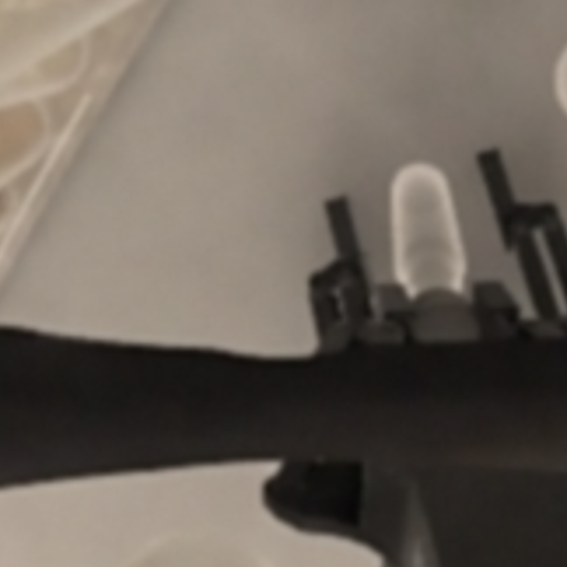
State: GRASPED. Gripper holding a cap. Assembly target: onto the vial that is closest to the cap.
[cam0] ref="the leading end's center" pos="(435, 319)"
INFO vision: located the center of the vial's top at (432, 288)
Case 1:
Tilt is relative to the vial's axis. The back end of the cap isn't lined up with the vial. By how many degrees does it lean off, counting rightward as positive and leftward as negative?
+7.5°

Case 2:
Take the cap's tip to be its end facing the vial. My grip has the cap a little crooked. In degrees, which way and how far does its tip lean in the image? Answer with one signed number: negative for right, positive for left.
7.5°

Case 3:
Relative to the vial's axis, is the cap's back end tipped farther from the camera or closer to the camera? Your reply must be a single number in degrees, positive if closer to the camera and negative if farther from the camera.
2.1

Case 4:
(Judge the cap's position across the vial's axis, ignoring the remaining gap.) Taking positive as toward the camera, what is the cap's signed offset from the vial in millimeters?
-8.3 mm

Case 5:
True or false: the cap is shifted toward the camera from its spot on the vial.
False

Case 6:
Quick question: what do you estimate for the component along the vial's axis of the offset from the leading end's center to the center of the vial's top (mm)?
3.0

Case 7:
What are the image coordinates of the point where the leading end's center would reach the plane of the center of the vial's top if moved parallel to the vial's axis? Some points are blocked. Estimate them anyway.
(434, 314)

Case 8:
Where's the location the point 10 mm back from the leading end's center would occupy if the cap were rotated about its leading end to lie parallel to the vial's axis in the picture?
(437, 337)

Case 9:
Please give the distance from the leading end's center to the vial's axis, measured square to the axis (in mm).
8.3
